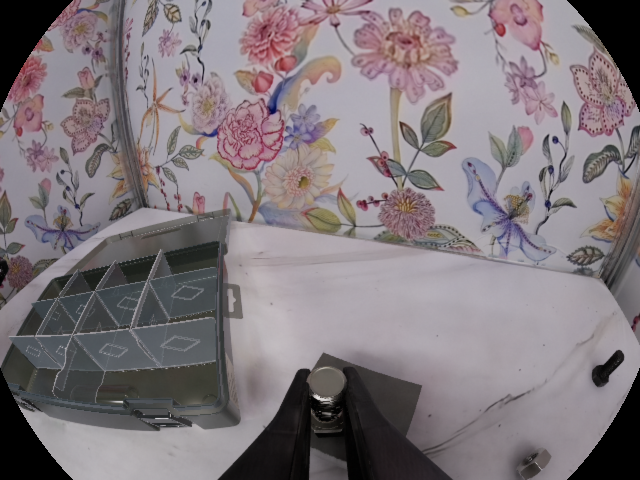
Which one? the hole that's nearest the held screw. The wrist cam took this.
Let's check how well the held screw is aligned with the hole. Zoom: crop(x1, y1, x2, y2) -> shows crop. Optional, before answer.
crop(260, 330, 390, 460)
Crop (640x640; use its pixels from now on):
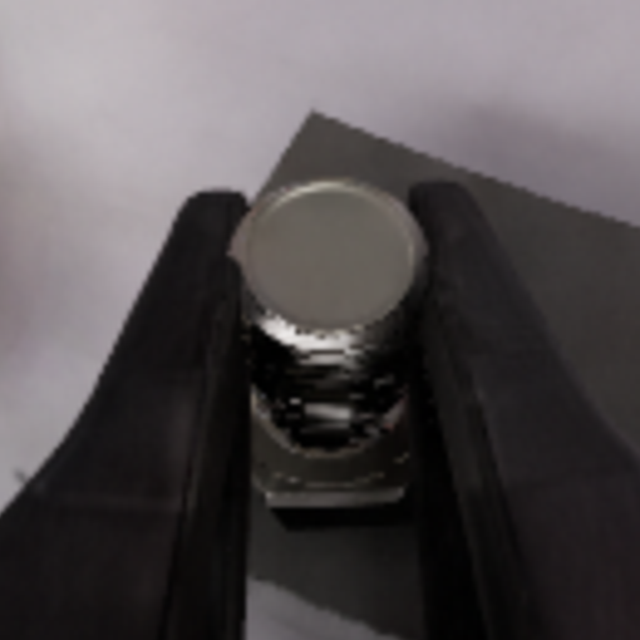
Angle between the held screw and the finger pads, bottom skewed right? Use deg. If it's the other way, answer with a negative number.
-0.1
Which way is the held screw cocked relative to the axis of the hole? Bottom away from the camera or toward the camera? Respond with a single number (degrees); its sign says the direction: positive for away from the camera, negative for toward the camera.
3.7
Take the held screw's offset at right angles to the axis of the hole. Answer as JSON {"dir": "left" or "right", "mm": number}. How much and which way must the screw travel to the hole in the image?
{"dir": "right", "mm": 2.4}
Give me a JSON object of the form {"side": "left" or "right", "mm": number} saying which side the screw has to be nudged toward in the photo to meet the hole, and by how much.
{"side": "right", "mm": 2.4}
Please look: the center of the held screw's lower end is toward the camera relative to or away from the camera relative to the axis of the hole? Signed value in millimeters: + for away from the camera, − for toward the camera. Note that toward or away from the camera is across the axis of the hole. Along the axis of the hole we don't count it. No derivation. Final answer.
0.0
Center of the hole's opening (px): (350, 421)
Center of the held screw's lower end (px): (328, 411)
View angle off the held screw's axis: 14.2°
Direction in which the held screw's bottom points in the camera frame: [0.02, 0.83, 0.56]
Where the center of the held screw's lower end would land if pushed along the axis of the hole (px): (329, 421)
